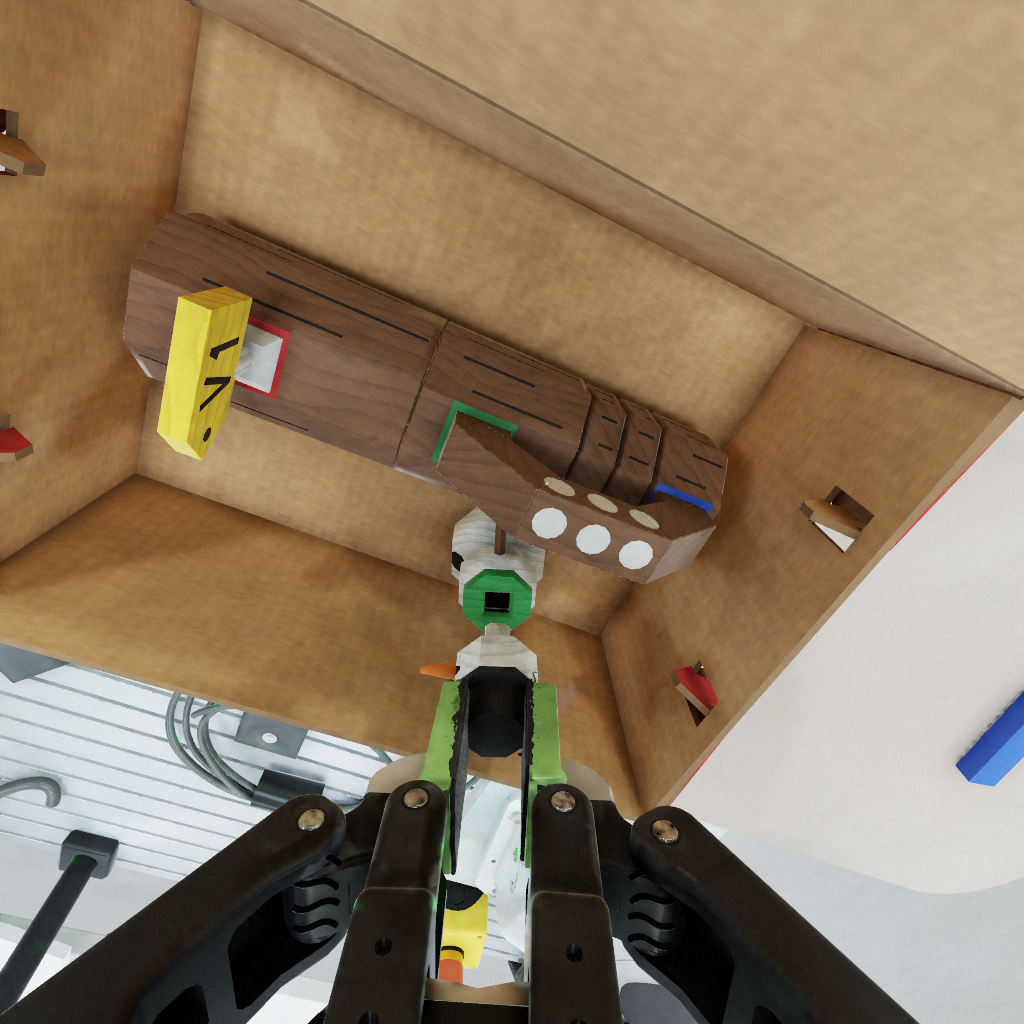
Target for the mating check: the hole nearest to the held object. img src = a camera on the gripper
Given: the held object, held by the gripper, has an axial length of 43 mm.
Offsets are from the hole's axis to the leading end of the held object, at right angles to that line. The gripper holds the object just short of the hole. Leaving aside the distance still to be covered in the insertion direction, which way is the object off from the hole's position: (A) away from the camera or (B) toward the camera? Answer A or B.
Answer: B
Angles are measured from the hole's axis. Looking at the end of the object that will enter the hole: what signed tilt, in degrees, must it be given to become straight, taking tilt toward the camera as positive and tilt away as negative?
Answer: -2°
